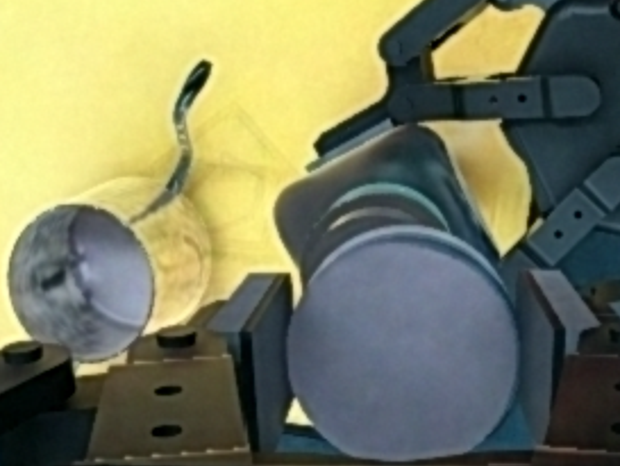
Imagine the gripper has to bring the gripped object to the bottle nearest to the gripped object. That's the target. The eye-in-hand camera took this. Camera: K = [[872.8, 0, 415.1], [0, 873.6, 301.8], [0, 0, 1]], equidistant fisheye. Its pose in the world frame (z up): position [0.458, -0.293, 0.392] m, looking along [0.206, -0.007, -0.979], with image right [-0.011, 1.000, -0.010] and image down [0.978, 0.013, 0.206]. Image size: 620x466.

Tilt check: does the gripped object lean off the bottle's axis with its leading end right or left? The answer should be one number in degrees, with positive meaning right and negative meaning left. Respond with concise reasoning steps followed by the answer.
Leading end at (405, 332)
20 mm back along its center line: (404, 358)
If it were straight, that would be at (403, 361)
The difference has a component of 1.3 px right
At about 6.25 px/mm, that's 1.3 / 6.25 = 0.2 mm
Its tail end leans asin(0.2 / 20) = 1° that way, so its leading end points left
=> -1
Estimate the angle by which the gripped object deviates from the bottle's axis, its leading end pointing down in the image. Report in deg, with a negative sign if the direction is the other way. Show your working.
Leading end at (405, 332)
20 mm back along its center line: (404, 358)
If it were straight, that would be at (403, 361)
The difference has a component of 3.2 px up in the image
At about 6.02 px/mm, that's 3.2 / 6.02 = 0.5 mm
Its tail end leans asin(0.5 / 20) = 1° that way, so its leading end points down in the image
=> 1
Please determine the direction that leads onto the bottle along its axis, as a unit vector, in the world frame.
[0.00, 0.00, -1.00]
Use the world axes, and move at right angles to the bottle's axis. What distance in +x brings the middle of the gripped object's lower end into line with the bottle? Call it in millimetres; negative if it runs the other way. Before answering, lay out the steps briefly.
Move right ≈ -7.1 mm, along [-0.01, 1.00, 0.00]
Move down in the image ≈ -2.5 mm, along [1.00, 0.01, 0.00]
x: -7.1 × -0.01 + -2.5 × 1.0 = -2.4 mm
=> -2.4
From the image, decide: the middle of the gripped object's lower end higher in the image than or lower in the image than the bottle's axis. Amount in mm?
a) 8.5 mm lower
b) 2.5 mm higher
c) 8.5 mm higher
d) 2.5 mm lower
d
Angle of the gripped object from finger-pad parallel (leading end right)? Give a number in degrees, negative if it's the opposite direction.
0
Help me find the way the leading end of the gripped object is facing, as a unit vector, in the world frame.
[0.03, -0.01, -1.00]
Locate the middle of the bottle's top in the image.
(374, 289)
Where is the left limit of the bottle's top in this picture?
(301, 288)
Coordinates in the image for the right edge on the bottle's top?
(449, 289)
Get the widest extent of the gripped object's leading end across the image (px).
215 px
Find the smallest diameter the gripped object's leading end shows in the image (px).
209 px
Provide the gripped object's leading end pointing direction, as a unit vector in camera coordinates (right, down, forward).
[0.00, -0.18, 0.98]
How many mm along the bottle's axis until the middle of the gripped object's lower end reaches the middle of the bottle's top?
Unclear when looking along the axis: about 25 to 45 mm. A side view would help.
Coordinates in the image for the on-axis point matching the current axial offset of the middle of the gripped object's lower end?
(366, 318)
